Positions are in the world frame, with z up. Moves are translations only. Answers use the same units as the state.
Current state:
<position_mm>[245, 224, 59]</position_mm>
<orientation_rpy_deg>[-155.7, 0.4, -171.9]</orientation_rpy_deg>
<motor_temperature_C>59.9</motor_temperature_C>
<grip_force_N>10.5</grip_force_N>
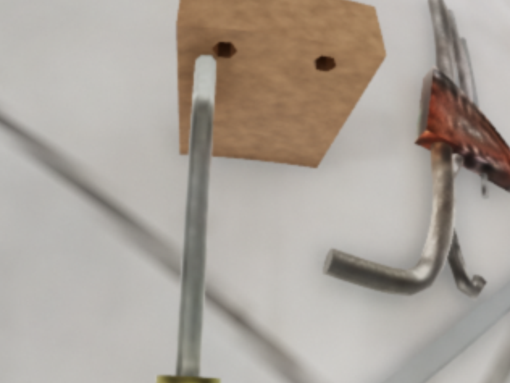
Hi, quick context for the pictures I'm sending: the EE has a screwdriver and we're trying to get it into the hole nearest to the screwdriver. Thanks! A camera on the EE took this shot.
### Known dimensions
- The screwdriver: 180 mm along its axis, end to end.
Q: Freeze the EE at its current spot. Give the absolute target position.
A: [245, 224, 59]
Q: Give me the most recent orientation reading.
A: [-155.7, 0.4, -171.9]
